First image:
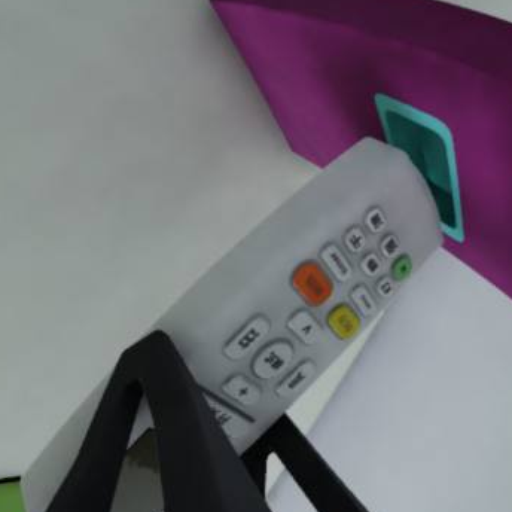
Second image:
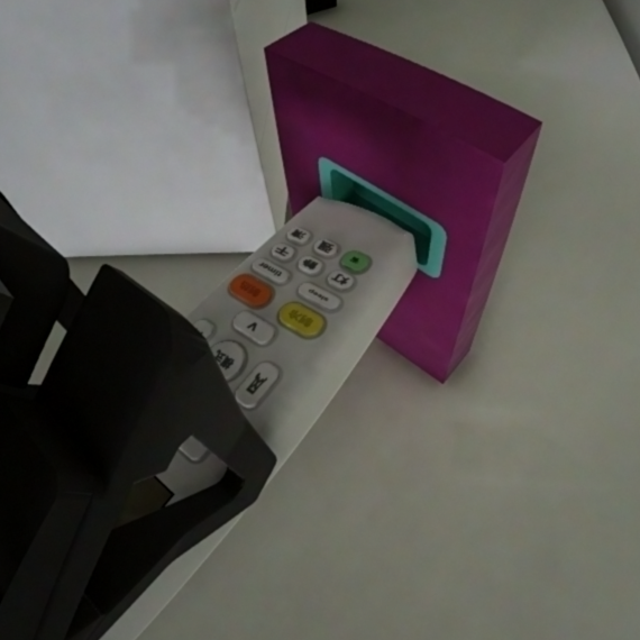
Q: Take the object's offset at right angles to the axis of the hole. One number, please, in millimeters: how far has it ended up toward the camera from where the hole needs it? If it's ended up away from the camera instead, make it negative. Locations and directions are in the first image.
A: -1 mm

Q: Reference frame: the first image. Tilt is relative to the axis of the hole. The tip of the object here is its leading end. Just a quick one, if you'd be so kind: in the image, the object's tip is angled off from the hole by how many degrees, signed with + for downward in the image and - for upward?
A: -1.6°

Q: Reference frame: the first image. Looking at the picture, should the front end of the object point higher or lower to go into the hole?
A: lower

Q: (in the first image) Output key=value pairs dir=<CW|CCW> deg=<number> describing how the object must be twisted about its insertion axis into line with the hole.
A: dir=CW deg=9.5

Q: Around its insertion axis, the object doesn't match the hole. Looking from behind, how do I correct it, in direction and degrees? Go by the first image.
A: Clockwise by 9.5°

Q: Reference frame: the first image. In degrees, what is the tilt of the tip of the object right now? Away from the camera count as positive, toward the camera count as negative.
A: -3.8°

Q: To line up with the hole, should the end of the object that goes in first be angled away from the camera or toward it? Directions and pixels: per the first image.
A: away

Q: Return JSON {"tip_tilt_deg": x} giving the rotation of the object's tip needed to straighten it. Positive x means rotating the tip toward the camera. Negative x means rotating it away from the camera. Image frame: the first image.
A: {"tip_tilt_deg": -3.8}

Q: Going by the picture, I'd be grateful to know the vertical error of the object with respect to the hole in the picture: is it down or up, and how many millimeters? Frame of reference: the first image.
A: Down, 1 mm

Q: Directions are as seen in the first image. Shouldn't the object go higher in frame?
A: Yes

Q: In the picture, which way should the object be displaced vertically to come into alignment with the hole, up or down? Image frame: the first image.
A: Up
